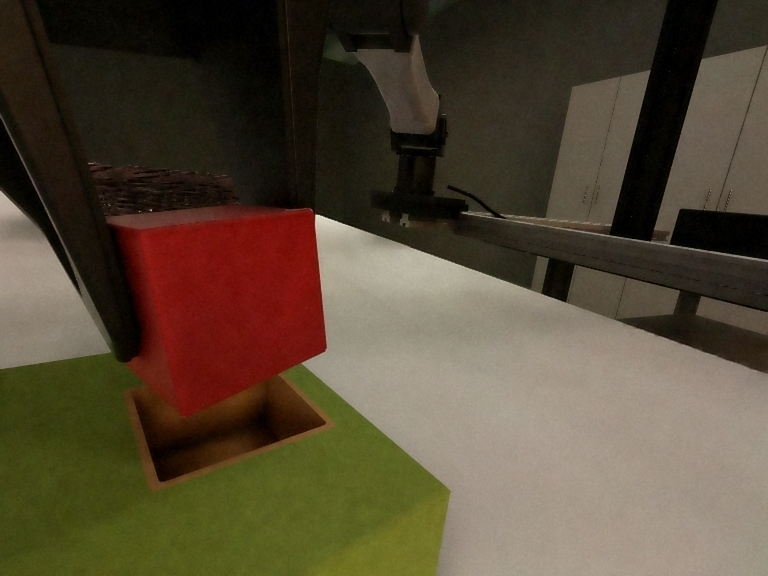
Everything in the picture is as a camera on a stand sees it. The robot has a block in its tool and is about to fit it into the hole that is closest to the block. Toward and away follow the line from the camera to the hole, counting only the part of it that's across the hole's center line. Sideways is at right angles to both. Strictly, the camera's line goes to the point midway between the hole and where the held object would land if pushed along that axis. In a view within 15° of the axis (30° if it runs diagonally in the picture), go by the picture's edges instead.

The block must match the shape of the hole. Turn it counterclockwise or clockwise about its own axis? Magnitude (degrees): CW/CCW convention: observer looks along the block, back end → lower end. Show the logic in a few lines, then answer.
Across its lower end, its midline runs from [147, 388] to [285, 333]
Matched to the hole, that would run from [144, 383] to [291, 336]
So it's rolled about 10° counterclockwise
So: clockwise, 10°
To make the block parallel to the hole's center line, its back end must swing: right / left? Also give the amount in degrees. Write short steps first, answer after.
Lower end at [226, 357]
20 mm back along its center line: [208, 260]
If it were straight, that would be at [226, 259]
The difference has a component of 17.9 px left
At about 5.85 px/mm, that's 17.9 / 5.85 = 3.1 mm
Its back end leans asin(3.1 / 20) = 9° that way, so its lower end points right
So: right, 9°
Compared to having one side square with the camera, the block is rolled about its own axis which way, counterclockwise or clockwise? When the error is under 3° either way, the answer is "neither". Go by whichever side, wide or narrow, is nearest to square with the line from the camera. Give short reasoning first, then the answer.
Across its lower end, its midline runs from [147, 388] to [285, 333]
Square to the camera, that would run from [143, 375] to [296, 341]
So it's rolled about 23° counterclockwise
So: counterclockwise
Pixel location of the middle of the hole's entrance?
[226, 407]
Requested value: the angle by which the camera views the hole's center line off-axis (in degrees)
58°
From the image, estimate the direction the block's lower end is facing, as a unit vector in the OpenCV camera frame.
[0.04, 0.96, 0.29]
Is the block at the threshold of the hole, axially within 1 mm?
no
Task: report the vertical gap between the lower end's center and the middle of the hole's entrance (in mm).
11.1 mm
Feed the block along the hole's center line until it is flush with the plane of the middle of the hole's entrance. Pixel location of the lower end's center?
[226, 406]
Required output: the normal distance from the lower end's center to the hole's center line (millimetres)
0.3 mm
